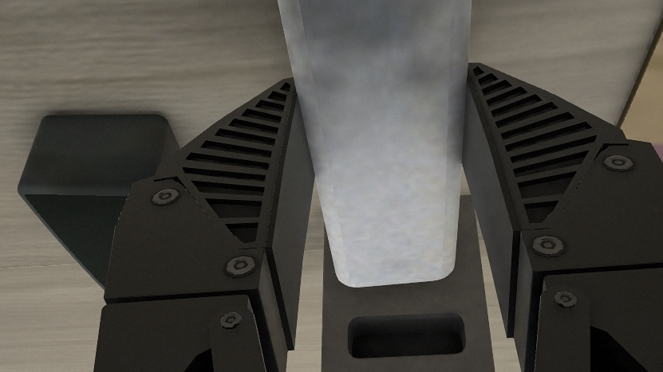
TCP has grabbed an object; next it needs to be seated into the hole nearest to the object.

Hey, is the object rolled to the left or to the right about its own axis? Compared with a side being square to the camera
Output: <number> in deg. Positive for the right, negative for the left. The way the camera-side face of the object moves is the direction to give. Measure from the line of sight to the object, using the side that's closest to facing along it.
1

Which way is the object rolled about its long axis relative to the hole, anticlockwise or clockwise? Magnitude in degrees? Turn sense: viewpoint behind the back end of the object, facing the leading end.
Anticlockwise, 2°

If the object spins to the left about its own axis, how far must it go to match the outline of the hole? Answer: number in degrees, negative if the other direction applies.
2

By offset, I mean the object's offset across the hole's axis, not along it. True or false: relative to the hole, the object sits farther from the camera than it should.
True

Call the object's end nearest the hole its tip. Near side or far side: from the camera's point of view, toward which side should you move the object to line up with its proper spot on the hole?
Near side

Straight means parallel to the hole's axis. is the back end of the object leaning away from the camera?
yes

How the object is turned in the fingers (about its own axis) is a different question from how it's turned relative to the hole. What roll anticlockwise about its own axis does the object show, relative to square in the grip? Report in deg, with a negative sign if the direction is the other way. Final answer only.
1
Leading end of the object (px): (394, 271)
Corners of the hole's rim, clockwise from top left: (347, 317), (462, 312), (467, 354), (347, 358)
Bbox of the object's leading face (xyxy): [345, 254, 444, 289]
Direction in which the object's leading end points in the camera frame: [0.08, 0.60, 0.80]
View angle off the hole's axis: 22°
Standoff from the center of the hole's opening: 20.8 mm
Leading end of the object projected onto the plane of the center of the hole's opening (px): (397, 298)
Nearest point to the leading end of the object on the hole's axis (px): (404, 310)
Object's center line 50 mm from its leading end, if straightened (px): (387, 186)
